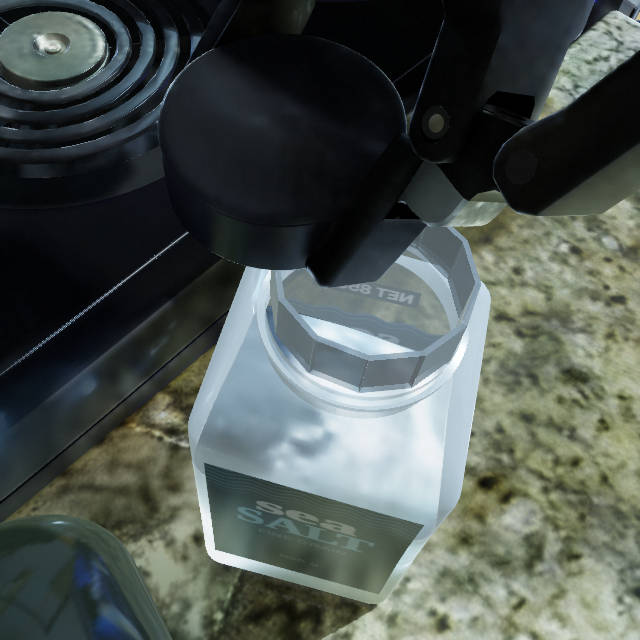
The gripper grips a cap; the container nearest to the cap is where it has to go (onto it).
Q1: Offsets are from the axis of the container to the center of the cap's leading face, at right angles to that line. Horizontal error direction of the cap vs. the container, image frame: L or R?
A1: L
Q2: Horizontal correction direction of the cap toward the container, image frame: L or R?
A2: R
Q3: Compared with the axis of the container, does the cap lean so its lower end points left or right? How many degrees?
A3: 3° right
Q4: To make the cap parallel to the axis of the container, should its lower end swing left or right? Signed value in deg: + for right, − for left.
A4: -3
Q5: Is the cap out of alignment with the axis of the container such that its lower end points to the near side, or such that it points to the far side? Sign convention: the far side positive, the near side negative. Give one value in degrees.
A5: 3
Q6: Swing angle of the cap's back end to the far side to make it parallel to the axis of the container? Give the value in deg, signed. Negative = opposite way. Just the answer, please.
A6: 3
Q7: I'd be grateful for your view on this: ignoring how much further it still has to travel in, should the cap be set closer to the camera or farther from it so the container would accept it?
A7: closer
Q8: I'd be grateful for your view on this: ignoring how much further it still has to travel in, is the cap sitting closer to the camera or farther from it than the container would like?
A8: farther
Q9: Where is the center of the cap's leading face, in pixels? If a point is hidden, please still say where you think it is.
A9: (282, 175)
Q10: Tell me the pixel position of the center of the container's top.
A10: (377, 268)
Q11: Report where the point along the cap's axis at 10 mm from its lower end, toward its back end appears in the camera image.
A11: (282, 146)
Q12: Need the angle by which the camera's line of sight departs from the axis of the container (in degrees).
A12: 37
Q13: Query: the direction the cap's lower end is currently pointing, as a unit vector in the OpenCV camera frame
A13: [-0.04, 0.48, 0.88]
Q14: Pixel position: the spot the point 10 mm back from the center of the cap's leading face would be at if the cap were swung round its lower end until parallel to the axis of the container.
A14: (284, 145)
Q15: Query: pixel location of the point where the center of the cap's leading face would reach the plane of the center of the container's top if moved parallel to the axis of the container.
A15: (281, 189)
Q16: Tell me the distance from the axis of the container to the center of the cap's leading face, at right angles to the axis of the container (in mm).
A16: 32
